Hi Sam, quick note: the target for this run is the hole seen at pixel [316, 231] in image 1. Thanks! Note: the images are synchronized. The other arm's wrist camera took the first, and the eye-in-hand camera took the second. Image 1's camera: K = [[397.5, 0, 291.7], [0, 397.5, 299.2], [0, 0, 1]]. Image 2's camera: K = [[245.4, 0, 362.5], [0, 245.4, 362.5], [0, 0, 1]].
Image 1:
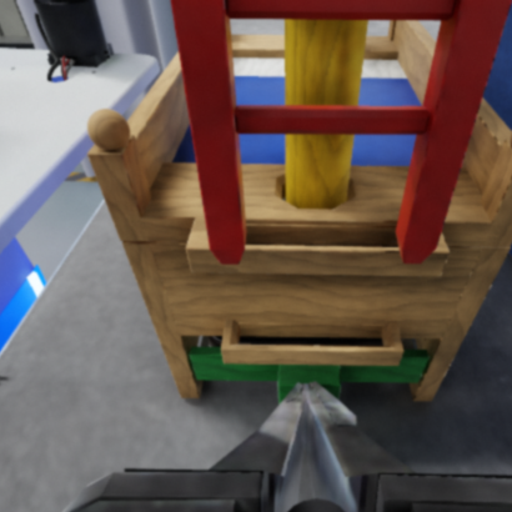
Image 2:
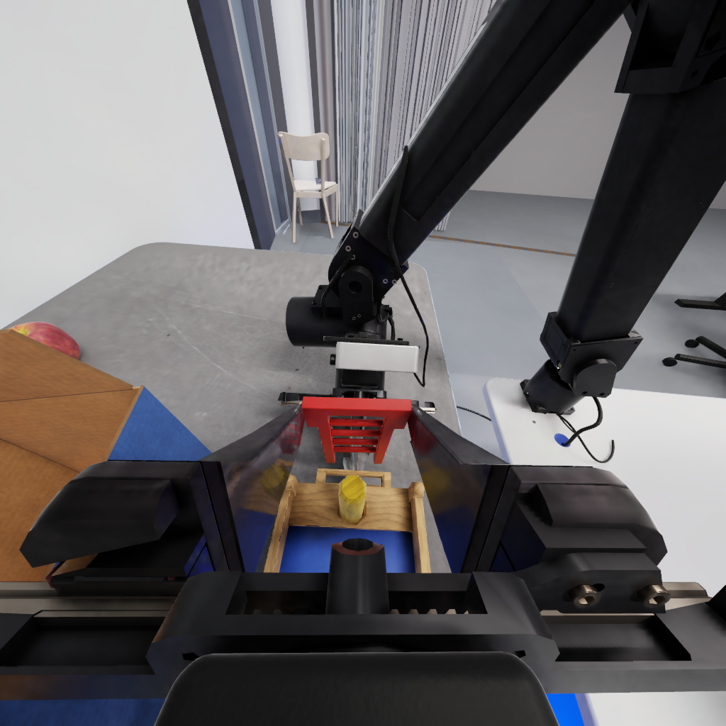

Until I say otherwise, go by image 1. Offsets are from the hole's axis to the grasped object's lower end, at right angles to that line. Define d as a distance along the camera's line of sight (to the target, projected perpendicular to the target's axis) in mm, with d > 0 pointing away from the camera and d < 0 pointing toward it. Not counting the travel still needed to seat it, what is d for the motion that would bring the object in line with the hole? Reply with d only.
13.6
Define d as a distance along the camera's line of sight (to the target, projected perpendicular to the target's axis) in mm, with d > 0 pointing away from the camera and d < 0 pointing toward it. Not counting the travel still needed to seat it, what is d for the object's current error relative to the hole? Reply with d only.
-13.6
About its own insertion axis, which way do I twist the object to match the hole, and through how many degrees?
Clockwise, through 1.9 degrees.
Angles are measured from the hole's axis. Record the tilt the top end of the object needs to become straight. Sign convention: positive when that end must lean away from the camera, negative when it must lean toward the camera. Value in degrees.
-4.2°
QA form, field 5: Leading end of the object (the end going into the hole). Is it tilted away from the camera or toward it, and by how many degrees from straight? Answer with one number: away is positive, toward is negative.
-4.2°
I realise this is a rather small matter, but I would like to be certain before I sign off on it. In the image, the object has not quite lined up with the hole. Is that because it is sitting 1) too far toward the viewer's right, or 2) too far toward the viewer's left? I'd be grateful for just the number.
1
